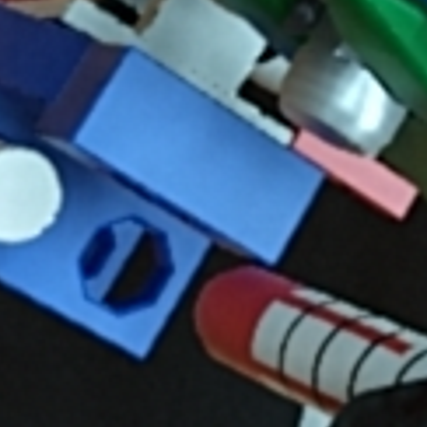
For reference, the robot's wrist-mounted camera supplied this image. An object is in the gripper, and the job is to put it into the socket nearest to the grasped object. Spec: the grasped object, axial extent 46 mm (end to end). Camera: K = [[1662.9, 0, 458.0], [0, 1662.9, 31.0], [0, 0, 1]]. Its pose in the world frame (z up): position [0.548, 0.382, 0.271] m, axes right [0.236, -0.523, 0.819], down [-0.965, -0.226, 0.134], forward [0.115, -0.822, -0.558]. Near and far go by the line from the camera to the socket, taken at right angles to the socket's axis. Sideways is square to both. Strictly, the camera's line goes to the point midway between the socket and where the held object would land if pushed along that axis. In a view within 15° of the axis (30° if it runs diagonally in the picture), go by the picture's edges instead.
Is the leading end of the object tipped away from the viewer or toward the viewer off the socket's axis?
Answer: toward
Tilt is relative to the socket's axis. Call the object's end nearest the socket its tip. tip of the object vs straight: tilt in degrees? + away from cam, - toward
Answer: -12°
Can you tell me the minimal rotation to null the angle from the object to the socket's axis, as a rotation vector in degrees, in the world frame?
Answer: [-11, 3, -1]
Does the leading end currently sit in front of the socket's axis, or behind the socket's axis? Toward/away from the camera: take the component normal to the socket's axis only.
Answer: in front
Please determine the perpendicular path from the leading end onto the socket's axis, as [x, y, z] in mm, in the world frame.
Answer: [-0.6, -1.5, 0.8]
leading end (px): [225, 307]
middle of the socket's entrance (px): [125, 265]
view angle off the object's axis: 35 degrees
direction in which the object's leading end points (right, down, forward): [-0.63, -0.11, 0.77]
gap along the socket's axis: 35 mm
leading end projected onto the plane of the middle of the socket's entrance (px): [112, 257]
